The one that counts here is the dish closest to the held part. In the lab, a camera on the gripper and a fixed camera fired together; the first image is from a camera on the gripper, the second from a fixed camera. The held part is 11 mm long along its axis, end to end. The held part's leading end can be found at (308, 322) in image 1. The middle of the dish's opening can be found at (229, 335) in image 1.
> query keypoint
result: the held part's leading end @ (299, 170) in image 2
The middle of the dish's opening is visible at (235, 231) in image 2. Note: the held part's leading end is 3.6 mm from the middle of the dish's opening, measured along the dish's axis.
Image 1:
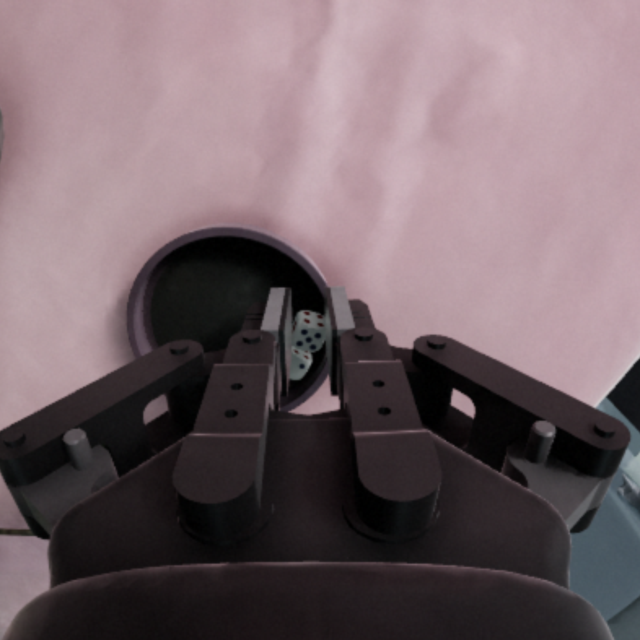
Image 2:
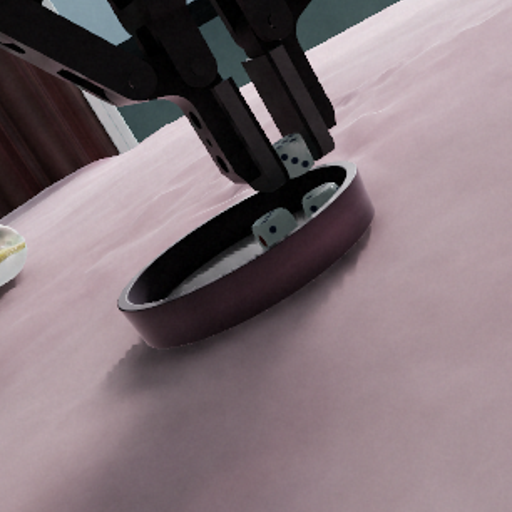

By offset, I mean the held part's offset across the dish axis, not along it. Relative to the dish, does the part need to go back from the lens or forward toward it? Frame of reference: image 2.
Forward toward the lens, 15 mm.

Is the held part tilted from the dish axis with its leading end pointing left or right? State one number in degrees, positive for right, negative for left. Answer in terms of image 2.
-2

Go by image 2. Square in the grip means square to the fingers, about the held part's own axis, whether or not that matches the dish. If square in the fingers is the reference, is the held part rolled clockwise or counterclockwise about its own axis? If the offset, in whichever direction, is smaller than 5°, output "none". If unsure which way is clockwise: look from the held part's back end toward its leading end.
clockwise

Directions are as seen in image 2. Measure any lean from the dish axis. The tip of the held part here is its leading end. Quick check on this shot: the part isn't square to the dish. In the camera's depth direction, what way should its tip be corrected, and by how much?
Toward the camera, 8°

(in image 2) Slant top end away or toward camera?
away

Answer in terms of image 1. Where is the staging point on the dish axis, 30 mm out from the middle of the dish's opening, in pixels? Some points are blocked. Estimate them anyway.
(215, 375)

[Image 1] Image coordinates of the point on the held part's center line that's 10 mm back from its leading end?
(308, 338)

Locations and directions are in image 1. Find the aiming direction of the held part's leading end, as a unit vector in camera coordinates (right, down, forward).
[0.02, -0.45, 0.89]

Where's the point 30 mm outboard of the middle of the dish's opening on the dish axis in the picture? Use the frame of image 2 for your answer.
(184, 146)

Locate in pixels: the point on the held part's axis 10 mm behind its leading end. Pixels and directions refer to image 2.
(285, 143)

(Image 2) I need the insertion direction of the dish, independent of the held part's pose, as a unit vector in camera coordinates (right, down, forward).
[0.48, 0.84, 0.25]

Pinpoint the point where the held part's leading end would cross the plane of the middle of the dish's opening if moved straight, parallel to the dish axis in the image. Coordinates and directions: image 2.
(305, 179)

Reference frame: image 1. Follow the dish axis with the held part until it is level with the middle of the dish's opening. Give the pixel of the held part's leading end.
(308, 318)

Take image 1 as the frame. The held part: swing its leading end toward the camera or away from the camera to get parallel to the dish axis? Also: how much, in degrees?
away, 8°

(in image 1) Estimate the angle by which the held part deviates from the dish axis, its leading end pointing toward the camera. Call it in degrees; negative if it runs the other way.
8
